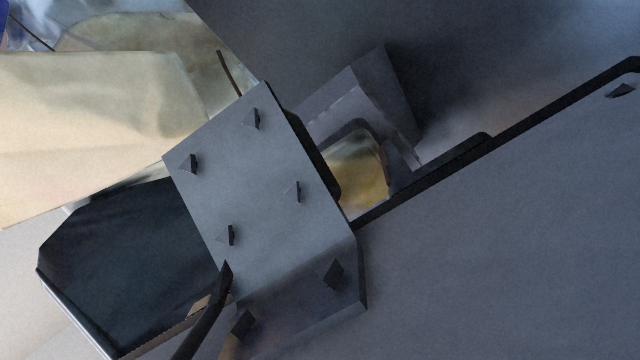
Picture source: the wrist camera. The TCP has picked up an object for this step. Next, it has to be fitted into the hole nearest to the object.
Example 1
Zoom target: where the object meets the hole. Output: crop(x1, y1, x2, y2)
crop(260, 80, 460, 280)
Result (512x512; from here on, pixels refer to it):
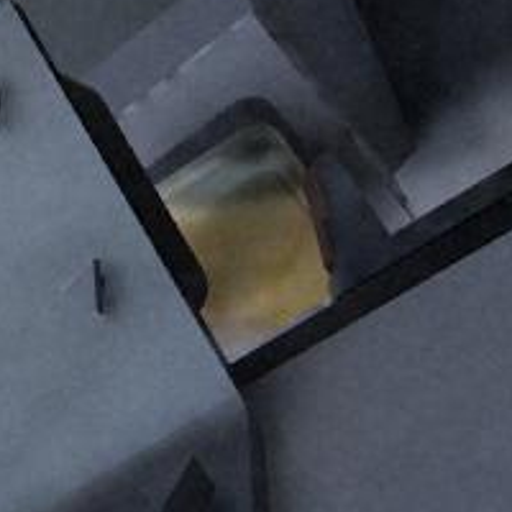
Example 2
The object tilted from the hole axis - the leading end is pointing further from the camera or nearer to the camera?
Further
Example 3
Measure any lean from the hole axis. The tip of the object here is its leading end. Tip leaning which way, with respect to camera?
Away from the camera.
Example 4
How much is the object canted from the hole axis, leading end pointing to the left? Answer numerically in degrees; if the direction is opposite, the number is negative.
-1
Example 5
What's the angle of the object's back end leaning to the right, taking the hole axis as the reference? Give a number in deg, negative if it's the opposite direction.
-1
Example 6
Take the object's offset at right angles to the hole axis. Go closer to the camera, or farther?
Closer.
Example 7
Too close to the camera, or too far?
Too far.
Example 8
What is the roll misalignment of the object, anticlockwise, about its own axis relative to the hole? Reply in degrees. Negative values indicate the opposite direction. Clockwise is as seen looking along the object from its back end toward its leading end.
-4
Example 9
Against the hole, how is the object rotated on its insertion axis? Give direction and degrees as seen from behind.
Clockwise 4°
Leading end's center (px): (236, 229)
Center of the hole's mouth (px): (234, 208)
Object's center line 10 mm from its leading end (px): (243, 256)
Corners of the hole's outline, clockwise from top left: (101, 201), (256, 84), (362, 215), (215, 315)
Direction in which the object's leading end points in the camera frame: [-0.06, -0.51, 0.86]
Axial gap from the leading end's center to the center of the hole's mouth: 3 mm
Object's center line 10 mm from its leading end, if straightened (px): (245, 258)
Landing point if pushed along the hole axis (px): (233, 219)
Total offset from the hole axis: 2 mm
